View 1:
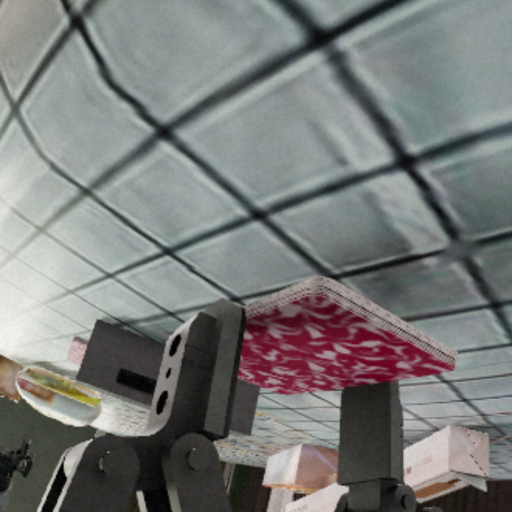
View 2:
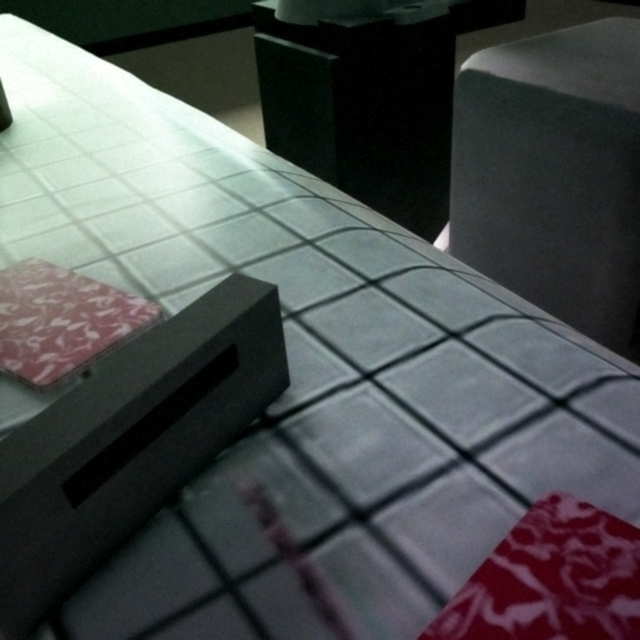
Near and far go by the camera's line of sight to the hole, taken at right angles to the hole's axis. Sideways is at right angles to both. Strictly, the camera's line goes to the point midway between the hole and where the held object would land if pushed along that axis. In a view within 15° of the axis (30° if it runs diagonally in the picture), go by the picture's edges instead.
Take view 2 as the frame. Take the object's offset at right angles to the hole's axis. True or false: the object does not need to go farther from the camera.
False
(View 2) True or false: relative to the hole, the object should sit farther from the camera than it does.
True
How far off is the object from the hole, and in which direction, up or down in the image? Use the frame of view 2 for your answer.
3 mm down
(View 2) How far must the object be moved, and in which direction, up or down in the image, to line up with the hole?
3 mm up
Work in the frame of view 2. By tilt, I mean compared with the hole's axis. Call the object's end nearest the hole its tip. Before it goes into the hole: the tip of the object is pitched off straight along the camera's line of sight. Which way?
Away from the lens
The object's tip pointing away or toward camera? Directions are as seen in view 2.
away
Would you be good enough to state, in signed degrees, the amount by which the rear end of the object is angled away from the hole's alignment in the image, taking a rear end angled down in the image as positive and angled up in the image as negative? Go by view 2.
+7°
